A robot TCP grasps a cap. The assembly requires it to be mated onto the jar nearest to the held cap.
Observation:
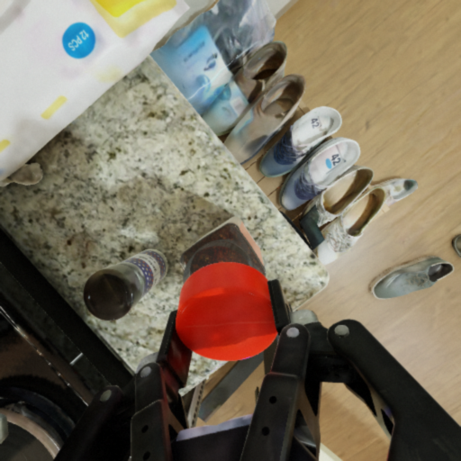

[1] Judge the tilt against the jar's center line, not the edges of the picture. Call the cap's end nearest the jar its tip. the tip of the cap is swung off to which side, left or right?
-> left
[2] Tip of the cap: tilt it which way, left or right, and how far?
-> 10° to the right
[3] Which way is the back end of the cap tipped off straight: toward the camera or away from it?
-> The back end is tipped away from the camera.
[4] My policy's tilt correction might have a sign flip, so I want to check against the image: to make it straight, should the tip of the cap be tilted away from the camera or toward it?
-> The tip should be tilted away from the camera.
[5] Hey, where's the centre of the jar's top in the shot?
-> (217, 281)
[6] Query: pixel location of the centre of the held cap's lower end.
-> (226, 299)
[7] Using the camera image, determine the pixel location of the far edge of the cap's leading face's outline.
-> (214, 330)
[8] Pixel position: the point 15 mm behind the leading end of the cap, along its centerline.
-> (227, 318)
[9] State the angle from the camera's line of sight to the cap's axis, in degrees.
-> 43°
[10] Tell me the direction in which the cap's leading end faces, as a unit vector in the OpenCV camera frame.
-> [-0.02, -0.49, 0.87]
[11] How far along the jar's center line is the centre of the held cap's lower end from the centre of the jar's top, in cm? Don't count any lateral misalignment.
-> 3.00 cm
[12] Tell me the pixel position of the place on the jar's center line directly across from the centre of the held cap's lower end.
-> (212, 296)
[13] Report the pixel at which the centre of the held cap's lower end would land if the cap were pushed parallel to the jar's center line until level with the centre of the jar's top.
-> (230, 283)
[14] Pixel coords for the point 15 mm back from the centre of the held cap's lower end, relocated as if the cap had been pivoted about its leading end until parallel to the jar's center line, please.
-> (224, 309)
